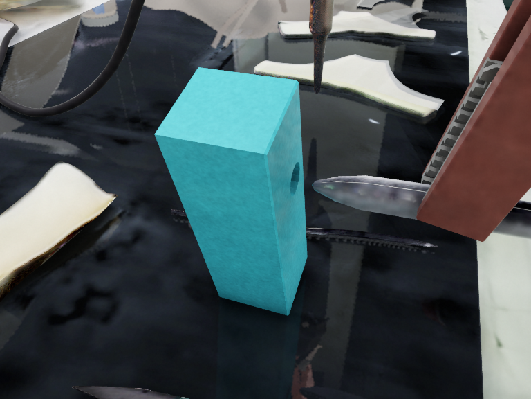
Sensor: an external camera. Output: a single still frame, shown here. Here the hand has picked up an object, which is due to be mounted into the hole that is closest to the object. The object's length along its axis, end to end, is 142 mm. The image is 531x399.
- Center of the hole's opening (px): (295, 179)
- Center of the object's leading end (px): (311, 184)
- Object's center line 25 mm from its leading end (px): (392, 198)
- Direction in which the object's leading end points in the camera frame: [-0.95, -0.17, 0.27]
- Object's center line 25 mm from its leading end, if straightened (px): (391, 200)
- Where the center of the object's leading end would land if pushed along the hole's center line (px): (297, 182)
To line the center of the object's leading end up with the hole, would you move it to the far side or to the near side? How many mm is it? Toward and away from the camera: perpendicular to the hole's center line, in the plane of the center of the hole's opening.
3.7 mm to the near side
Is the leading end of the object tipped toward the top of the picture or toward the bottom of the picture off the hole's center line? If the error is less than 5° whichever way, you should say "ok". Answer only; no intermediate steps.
ok
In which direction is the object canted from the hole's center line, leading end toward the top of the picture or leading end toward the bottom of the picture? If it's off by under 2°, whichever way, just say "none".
none
